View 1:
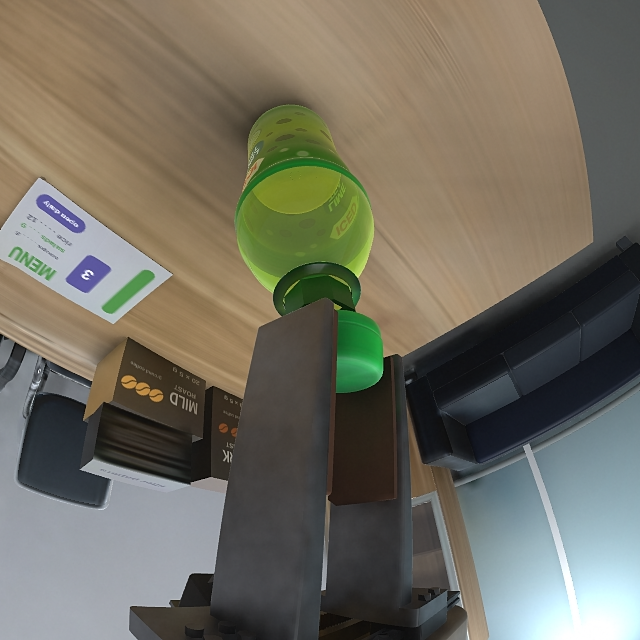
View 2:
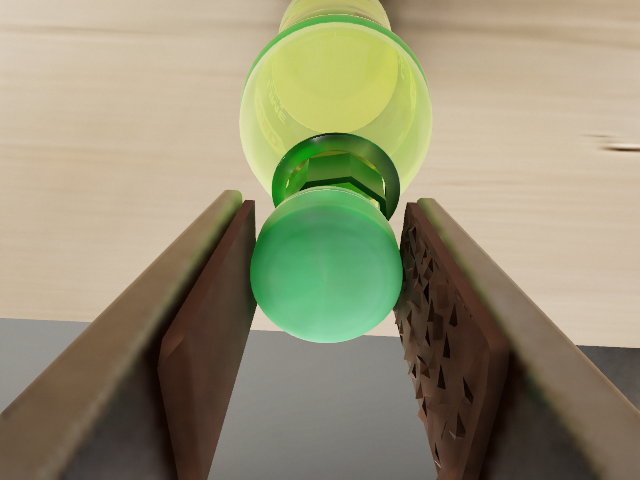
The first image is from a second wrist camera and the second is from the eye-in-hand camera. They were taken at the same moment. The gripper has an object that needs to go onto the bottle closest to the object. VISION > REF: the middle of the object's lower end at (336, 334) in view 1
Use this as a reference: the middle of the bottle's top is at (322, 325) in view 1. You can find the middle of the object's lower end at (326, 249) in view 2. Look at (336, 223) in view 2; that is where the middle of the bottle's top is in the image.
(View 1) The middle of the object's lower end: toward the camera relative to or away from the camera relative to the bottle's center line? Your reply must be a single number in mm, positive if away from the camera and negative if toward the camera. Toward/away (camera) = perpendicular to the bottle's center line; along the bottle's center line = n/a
-0.1
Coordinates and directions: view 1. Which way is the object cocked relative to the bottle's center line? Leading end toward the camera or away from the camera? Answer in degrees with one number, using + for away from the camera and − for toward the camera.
-7
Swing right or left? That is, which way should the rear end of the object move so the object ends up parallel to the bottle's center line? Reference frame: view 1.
Right
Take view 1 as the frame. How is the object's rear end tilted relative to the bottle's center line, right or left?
Left
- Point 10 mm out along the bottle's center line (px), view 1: (326, 348)
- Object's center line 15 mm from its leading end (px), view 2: (325, 282)
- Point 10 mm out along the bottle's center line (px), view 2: (336, 251)
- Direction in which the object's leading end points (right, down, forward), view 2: [0.03, -0.39, 0.92]
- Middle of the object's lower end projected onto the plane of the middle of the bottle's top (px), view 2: (327, 235)
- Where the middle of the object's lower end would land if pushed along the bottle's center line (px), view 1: (333, 322)
